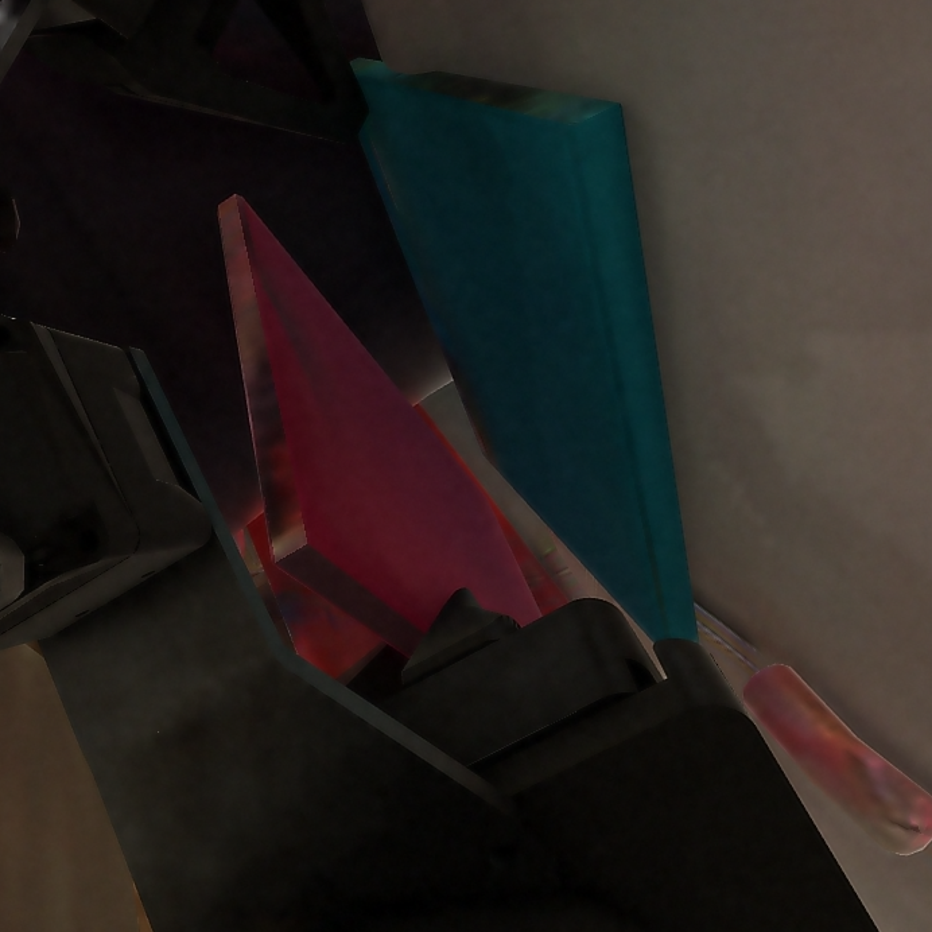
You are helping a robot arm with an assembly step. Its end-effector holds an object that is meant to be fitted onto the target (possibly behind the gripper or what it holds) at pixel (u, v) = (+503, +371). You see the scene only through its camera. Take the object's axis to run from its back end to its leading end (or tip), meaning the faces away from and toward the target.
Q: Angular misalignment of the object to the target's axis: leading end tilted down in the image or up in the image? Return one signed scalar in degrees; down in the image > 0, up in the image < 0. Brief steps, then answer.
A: Leading end at [444, 506]
10 mm back along its center line: [419, 521]
If it were straight, that would be at [418, 521]
The difference has a component of 0.5 px down in the image
At about 3.0 px/mm, that's 0.5 / 3.0 = 0.2 mm
Its back end leans asin(0.2 / 10) = 1° that way, so its leading end points up in the image
Final answer: -1
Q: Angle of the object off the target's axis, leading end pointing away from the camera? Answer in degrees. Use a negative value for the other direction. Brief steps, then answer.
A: If it were straight, the object would be seen about 85° from end-on
It's seen about 99° from end-on
Its back end leans 99 - 85 = 14° away from the camera, so its leading end points towards the camera
Final answer: -14
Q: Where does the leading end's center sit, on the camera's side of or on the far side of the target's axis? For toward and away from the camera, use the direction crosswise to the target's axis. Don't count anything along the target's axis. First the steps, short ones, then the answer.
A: Leading end at [444, 506], target at [503, 371]
Gap along the axis ≈ 43.4 mm
Pushed straight on, it lands at [553, 442]
Its miss has a component of 6.6 px towards the camera
Scale that way ≈ 0.7 px/mm
Offset = 6.6 / 0.7 = 9.4 mm
Final answer: Camera's side
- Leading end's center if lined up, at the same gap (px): [398, 430]
